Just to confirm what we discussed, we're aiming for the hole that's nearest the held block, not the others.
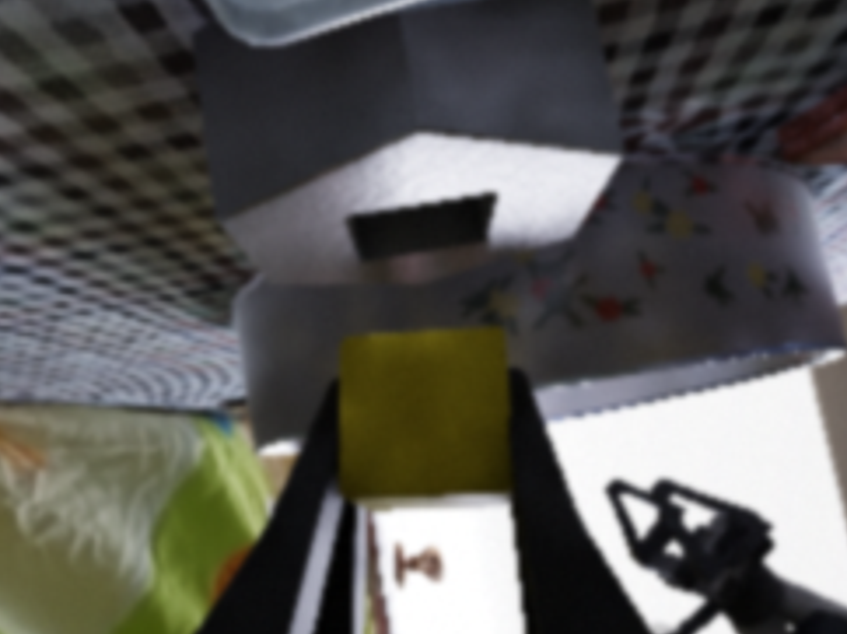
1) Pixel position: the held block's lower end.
[428, 353]
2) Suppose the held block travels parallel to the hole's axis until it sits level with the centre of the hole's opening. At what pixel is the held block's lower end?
[403, 200]
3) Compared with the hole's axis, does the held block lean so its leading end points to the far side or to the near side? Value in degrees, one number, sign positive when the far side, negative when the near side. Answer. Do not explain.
9
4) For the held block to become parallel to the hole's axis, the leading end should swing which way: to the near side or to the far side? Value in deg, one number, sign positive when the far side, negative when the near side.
-9
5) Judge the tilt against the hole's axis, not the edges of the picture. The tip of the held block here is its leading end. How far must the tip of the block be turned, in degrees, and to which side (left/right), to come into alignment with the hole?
7 degrees, left
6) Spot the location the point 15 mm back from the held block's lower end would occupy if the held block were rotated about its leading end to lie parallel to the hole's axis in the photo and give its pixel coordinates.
[442, 435]
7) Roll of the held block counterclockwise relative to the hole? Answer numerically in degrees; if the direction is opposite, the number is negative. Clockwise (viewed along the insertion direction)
5
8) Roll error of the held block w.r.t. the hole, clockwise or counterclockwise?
Counterclockwise
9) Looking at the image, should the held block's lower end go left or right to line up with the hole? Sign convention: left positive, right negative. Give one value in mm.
-2.8
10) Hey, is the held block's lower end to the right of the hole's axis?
No
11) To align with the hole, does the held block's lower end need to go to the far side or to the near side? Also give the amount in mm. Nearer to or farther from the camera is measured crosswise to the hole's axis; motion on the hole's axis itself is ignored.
18.4 mm to the far side
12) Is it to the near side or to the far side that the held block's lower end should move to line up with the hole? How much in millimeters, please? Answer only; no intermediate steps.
18.4 mm to the far side
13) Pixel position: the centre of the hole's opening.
[422, 230]
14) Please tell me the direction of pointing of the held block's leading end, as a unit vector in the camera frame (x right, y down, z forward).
[-0.03, -0.96, 0.27]
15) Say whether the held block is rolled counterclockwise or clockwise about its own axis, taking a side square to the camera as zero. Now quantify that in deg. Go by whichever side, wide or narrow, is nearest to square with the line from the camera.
5 deg counterclockwise
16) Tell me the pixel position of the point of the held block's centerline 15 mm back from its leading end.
[431, 434]
